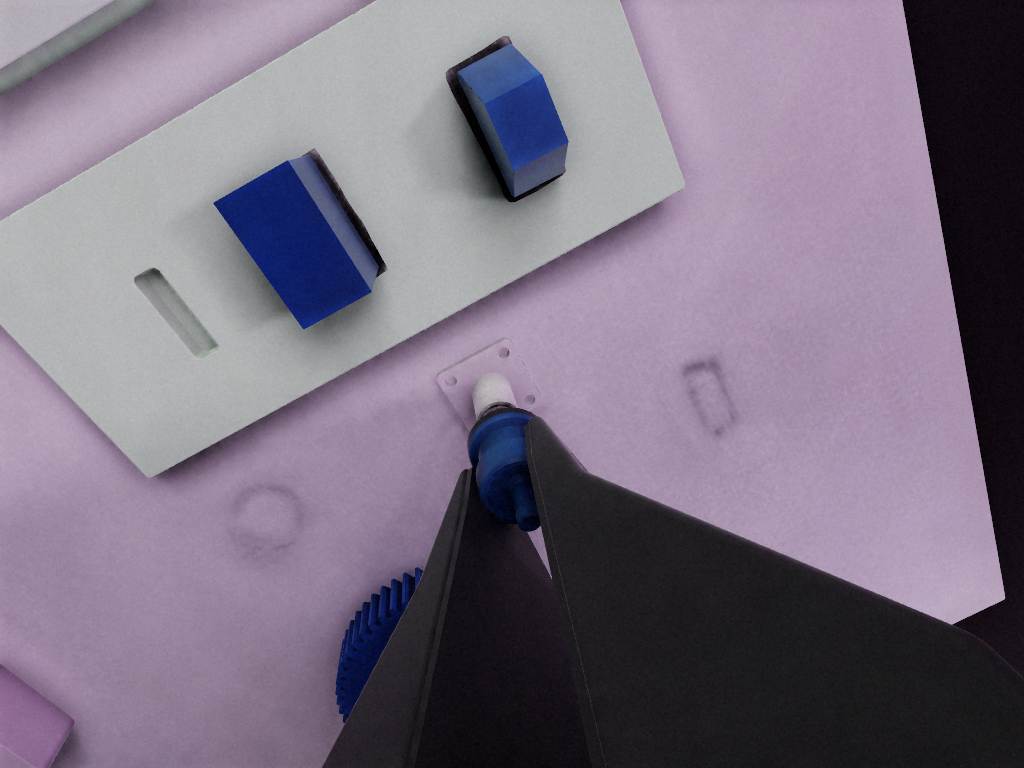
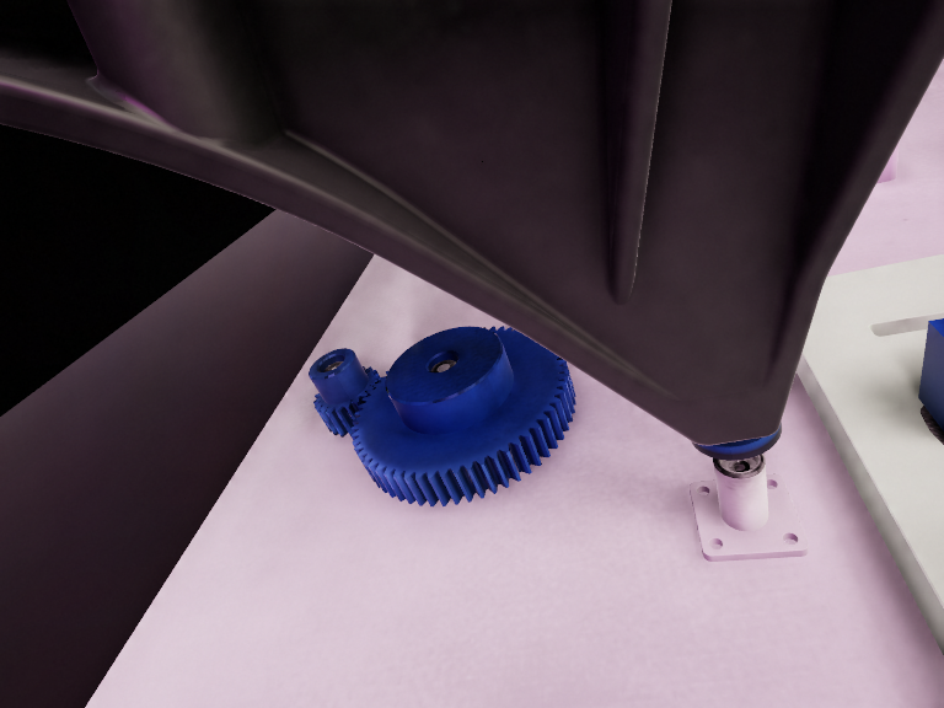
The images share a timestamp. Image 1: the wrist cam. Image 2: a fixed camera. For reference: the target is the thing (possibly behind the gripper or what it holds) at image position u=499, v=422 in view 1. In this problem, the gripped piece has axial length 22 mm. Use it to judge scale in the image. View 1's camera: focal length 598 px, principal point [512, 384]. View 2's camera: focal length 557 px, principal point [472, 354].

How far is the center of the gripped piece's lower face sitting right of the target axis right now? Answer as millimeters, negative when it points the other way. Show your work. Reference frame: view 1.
Leading end at [506, 440], target at [499, 422]
Gap along the axis ≈ 7.0 mm
Pushed straight on, it lands at [501, 423]
Its miss has a component of 2.0 px right
Scale that way ≈ 5.3 px/mm
Offset = 2.0 / 5.3 = 0.4 mm
So: +0.4
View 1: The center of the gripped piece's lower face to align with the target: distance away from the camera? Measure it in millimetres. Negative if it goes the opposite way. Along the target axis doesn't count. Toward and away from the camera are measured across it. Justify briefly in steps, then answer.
View 1: leading end at [506, 440], target at [499, 422]
View 2: leading end at [734, 430], target at [738, 458]
Let g be the gap along the axis, d the offset away from view 1's camera, and s the offset to the right in view 1
s ≈ 0.4 mm
In view 1 it looks 3.5 mm out along the axis: 0.47 g + 0.89 d = 3.5
In view 2 it looks 4.5 mm out along the axis: 0.68 g + 0.07 d - 0.73 s = 4.5
Solving: g = 7.0 mm, d = 0.2 mm
So: -0.2
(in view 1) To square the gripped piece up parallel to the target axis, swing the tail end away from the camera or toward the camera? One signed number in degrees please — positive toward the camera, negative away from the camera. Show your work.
If it were straight, the gripped piece would be seen about 30° from end-on
It's seen about 35° from end-on
Its tail end leans 35 - 30 = 5° away from the camera, so its leading end points toward the camera
So: +5
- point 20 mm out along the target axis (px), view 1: [515, 479]
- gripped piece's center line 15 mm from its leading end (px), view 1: [522, 493]
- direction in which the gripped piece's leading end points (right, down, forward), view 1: [-0.16, -0.47, 0.87]
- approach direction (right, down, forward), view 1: [-0.14, -0.39, 0.91]
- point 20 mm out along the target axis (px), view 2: [729, 369]
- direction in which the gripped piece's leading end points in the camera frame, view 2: [0.40, 0.78, 0.48]
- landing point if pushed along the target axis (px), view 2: [737, 459]
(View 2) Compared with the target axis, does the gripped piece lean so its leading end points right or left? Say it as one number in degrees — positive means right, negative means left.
+5
